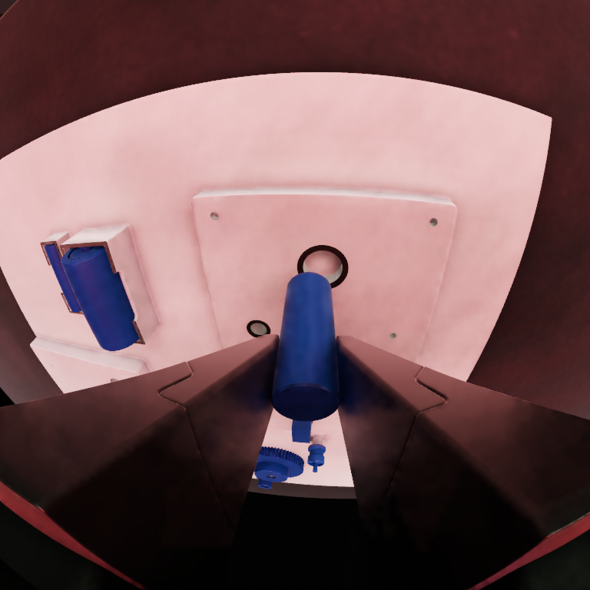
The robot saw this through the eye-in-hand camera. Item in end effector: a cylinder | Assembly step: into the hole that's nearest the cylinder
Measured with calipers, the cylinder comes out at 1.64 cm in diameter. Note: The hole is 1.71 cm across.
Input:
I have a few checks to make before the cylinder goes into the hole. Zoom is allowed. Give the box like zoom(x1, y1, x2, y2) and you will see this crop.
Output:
zoom(190, 170, 470, 450)
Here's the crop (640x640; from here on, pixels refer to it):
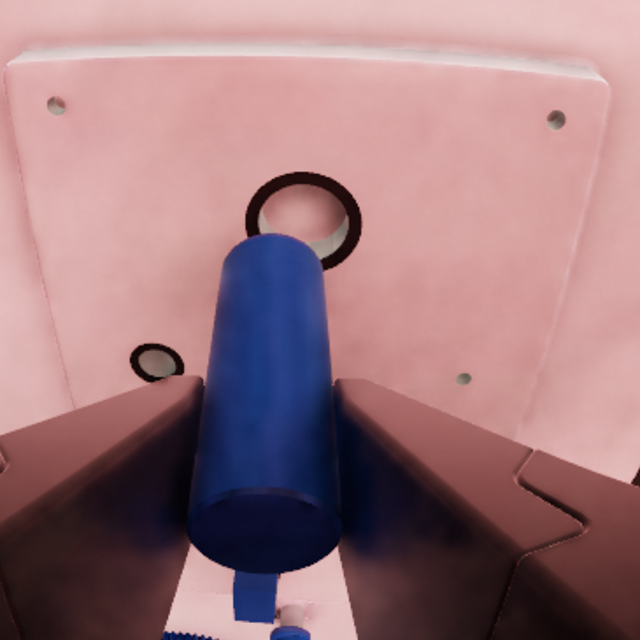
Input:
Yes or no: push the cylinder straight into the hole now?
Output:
No. Tilt the cylinder's tail end 3.4° left, pivoting on its leading end. Move the cylinder 4.5 mm right and 2.3 mm away from the camera. Then push it straight in.
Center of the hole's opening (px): [303, 225]
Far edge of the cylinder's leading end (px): [268, 316]
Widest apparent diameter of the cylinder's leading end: 102 px
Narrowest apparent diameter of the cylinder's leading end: 85 px
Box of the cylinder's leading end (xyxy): [221, 231, 323, 316]
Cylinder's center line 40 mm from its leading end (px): [266, 472]
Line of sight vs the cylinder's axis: 33.8°
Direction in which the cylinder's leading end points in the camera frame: [0.05, -0.57, 0.82]
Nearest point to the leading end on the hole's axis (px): [298, 290]
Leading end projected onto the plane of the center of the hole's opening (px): [280, 212]
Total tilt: 3.4°
